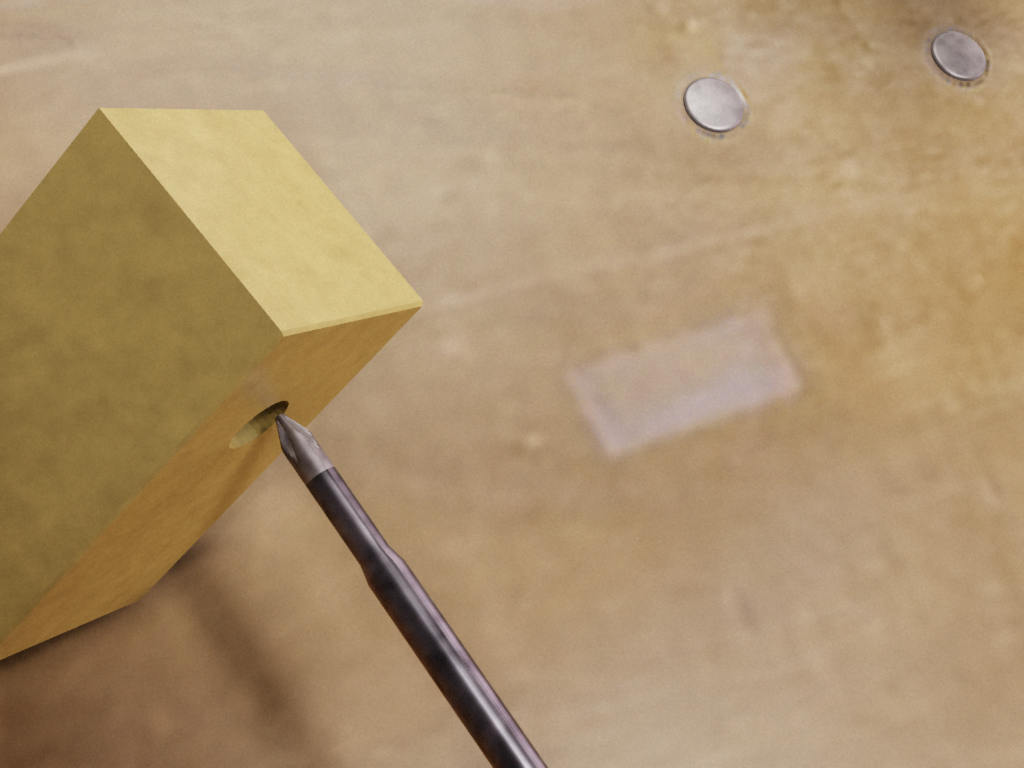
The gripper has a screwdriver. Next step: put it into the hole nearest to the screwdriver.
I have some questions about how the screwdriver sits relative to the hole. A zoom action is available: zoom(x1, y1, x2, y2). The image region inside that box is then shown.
zoom(150, 310, 420, 580)
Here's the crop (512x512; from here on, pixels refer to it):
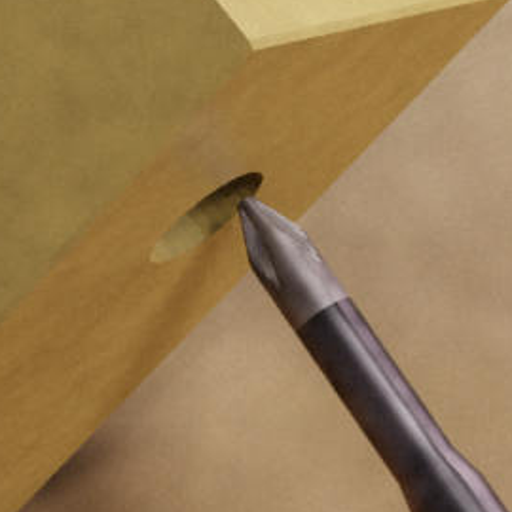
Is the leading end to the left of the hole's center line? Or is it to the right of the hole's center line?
right
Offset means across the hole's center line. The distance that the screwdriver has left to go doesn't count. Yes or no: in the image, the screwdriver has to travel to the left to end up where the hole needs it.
Yes
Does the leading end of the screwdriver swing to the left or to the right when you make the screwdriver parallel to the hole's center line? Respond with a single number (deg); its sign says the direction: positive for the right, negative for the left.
-4
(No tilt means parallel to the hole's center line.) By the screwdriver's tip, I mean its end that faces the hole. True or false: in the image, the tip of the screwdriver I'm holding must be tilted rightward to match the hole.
False
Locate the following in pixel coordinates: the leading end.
(244, 201)
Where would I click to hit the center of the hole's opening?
(207, 217)
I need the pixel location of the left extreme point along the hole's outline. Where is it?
(151, 261)
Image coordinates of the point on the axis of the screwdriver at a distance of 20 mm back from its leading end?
(389, 412)
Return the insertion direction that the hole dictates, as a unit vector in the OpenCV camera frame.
[-0.64, -0.75, 0.17]
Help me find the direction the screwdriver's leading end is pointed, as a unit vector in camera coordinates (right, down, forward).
[-0.58, -0.79, 0.19]
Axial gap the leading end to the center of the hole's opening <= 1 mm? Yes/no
yes
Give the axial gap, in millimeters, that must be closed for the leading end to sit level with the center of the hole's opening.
0.8 mm
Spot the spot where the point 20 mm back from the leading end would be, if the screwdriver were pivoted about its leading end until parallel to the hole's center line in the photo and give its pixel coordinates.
(406, 401)
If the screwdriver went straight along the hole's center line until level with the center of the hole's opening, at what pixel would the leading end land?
(238, 193)
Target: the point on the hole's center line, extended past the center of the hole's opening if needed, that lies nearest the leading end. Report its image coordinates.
(213, 225)
